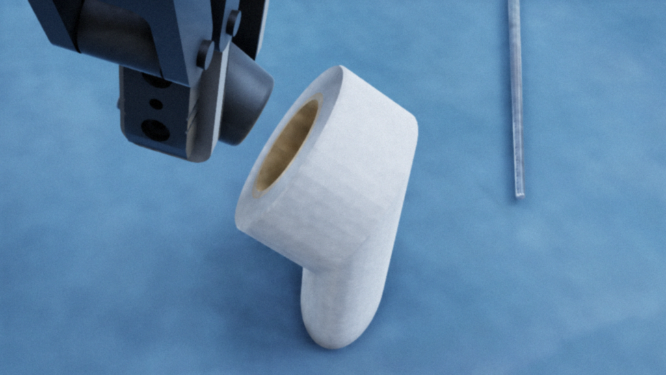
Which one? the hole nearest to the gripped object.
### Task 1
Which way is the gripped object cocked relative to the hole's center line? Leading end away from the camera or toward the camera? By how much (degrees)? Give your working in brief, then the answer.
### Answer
If it were straight, the gripped object would be seen about 81° from end-on
It's seen about 83° from end-on
Its rear end leans 83 - 81 = 2° away from the camera, so its leading end points toward the camera
Answer: Toward, 2°
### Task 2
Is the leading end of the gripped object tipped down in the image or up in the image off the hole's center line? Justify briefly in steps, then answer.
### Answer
Leading end at [256, 113]
10 mm back along its center line: [222, 93]
If it were straight, that would be at [223, 92]
The difference has a component of 1.9 px down in the image
At about 3.94 px/mm, that's 1.9 / 3.94 = 0.5 mm
Its rear end leans asin(0.5 / 10) = 3° that way, so its leading end points up in the image
Answer: Up
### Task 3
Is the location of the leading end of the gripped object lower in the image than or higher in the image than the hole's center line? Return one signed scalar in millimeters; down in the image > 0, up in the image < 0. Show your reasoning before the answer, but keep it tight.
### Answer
Leading end at [256, 113], hole at [286, 145]
Gap along the axis ≈ 10.6 mm
Pushed straight in, it lands at [290, 135]
Its miss has a component of 9.8 px up in the image
Scale that way ≈ 3.84 px/mm
Offset = 9.8 / 3.84 = 2.6 mm
Answer: -2.6
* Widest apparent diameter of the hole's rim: 108 px
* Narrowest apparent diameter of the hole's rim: 24 px
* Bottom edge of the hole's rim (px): [257, 190]
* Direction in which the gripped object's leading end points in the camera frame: [0.84, 0.48, 0.25]
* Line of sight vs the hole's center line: 77°
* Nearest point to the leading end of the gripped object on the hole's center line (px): [252, 123]
